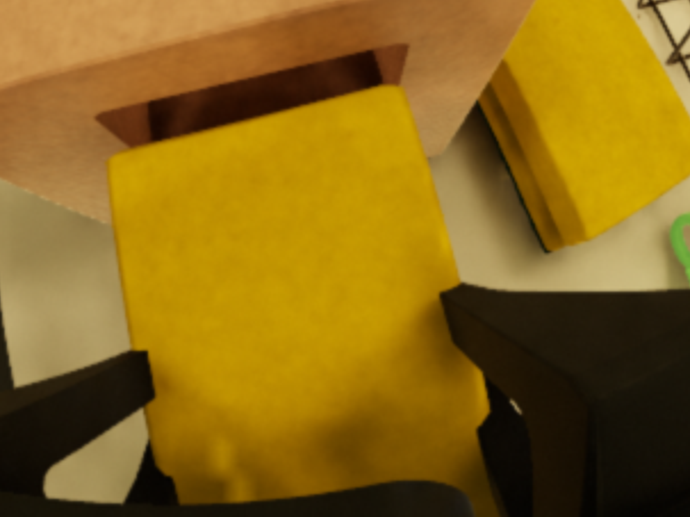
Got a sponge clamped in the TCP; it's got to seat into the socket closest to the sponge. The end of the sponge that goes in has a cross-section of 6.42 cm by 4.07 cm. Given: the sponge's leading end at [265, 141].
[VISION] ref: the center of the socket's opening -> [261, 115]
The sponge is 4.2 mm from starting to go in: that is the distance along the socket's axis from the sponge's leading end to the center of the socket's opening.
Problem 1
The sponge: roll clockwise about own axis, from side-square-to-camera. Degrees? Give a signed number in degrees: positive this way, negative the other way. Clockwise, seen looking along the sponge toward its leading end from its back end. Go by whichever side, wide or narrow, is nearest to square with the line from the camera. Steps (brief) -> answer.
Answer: Across its leading end, its midline runs from [143, 171] to [396, 107]
Square to the camera, that would run from [135, 166] to [394, 114]
So it's rolled about 9° anticlockwise
=> -9
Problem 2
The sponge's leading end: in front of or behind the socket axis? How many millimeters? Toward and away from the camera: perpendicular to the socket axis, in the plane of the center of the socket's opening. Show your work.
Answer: Leading end at [265, 141], socket at [261, 115]
Gap along the axis ≈ 4.2 mm
Pushed straight in, it lands at [261, 125]
Its miss has a component of 9.2 px away from the viewer
Scale that way ≈ 1.55 px/mm
Offset = 9.2 / 1.55 = 5.9 mm
=> Behind, 5.9 mm
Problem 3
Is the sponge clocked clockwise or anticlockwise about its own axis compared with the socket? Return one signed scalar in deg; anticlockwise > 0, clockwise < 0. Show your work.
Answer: Across its leading end, its midline runs from [143, 171] to [396, 107]
Matched to the socket, that would run from [138, 168] to [395, 111]
So it's rolled about 5° anticlockwise
=> 5
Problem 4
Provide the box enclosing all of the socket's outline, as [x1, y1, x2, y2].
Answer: [89, 40, 410, 168]
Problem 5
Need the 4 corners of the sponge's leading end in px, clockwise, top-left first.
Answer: [103, 151], [398, 74], [394, 131], [173, 186]
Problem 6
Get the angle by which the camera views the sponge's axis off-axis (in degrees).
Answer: 73 degrees
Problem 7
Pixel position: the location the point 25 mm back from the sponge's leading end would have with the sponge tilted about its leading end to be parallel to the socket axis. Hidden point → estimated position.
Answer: [287, 246]
